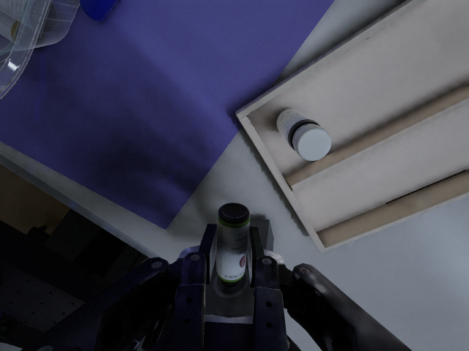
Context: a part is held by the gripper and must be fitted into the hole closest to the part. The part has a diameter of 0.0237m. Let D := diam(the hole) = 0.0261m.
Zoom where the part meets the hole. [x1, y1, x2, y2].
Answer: [150, 210, 280, 340]
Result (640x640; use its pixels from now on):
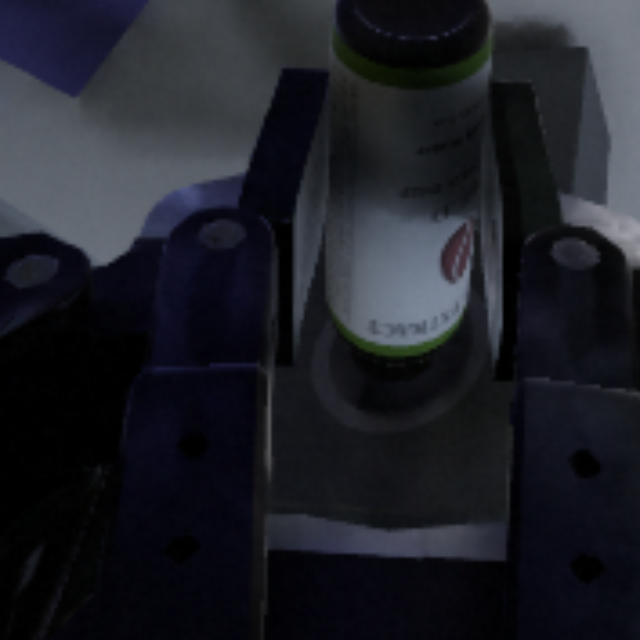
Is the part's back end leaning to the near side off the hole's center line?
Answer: yes
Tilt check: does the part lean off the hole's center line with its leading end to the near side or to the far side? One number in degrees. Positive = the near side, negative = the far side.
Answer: -6
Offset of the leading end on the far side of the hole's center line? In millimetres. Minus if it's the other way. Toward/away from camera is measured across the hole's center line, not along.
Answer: -1.9
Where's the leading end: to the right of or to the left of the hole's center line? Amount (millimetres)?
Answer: left, 0.8 mm
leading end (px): [393, 339]
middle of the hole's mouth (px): [400, 344]
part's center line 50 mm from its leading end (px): [407, 112]
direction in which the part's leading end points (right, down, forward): [-0.05, 0.90, 0.42]
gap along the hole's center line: 3.8 mm
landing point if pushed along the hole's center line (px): [399, 354]
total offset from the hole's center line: 2.0 mm
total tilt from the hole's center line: 18°
